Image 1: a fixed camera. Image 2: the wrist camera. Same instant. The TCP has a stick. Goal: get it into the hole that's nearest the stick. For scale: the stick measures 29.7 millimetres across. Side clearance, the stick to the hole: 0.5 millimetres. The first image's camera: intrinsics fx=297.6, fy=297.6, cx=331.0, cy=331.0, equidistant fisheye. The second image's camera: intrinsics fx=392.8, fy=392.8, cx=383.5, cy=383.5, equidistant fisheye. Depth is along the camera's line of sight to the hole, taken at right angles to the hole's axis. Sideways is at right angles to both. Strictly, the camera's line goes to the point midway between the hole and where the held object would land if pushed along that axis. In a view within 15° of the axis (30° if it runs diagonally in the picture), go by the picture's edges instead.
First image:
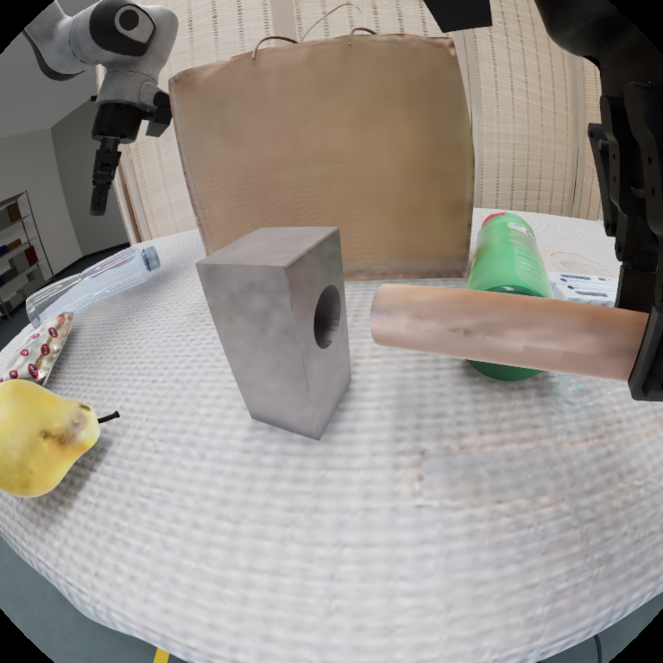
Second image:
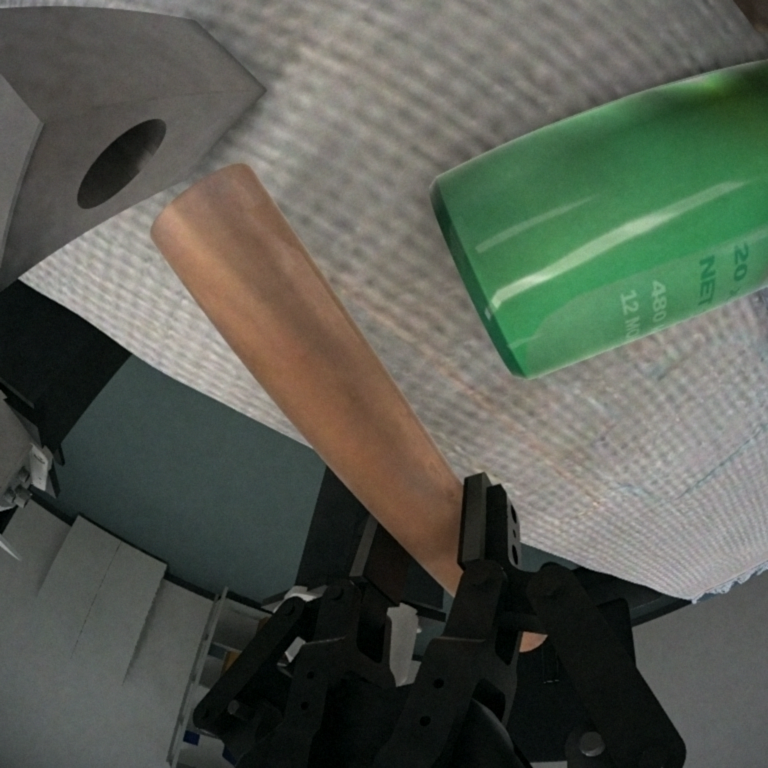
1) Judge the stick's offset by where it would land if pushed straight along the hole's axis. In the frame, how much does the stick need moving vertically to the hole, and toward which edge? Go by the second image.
7.8 mm, toward the bottom edge

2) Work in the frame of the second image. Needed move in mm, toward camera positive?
-4.9 mm

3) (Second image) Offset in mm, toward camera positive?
4.9 mm

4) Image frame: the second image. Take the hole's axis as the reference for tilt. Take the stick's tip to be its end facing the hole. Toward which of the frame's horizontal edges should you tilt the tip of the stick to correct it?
Toward the bottom edge

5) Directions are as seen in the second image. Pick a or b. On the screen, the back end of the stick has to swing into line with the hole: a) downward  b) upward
b
